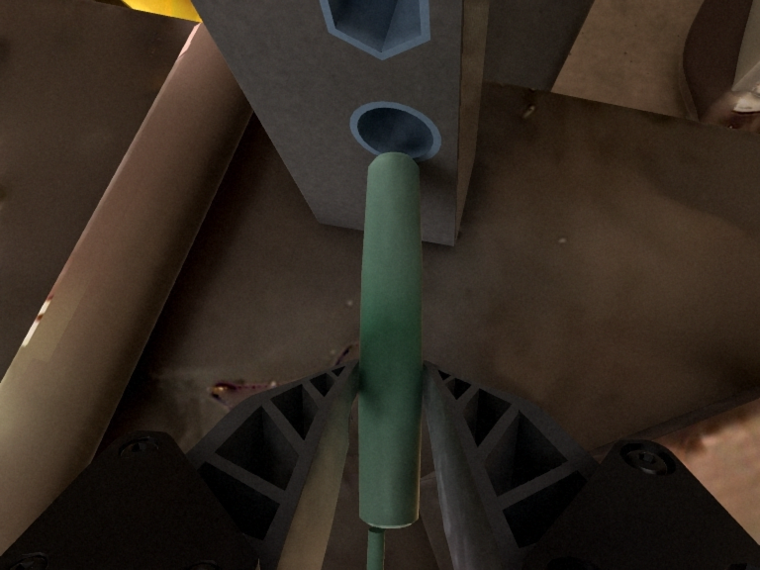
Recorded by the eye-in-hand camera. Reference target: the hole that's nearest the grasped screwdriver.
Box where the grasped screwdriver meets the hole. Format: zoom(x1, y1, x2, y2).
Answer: zoom(230, 0, 520, 290)
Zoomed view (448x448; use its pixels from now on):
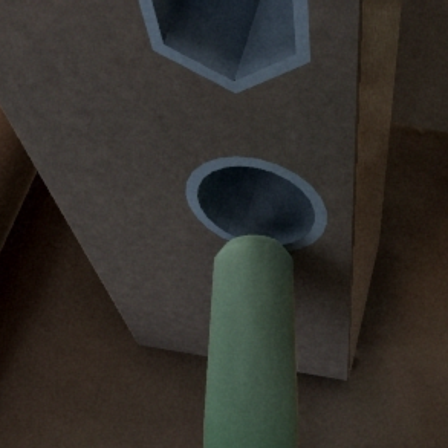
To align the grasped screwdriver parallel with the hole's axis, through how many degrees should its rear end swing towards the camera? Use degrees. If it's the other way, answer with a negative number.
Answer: 5
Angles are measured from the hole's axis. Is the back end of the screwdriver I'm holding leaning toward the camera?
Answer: No.
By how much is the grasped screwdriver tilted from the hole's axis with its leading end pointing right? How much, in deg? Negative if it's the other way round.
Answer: -14
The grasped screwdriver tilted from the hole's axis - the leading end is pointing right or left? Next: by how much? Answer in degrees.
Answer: 14 degrees left
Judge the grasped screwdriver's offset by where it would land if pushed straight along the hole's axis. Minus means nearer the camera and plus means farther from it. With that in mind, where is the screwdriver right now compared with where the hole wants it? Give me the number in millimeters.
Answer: +8.7 mm
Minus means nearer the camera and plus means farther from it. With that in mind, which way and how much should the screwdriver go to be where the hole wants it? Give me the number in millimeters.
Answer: -8.7 mm
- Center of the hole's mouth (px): [255, 208]
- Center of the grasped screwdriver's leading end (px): [253, 243]
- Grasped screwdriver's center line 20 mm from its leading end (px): [251, 351]
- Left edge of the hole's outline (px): [197, 190]
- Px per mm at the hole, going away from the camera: 3.6
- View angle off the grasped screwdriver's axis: 64 degrees
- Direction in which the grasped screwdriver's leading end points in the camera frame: [0.02, -0.98, 0.18]
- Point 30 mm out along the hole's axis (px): [209, 369]
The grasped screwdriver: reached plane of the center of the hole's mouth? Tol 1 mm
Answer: Yes
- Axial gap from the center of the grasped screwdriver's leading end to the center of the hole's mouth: 0.9 mm
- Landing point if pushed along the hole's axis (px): [254, 239]
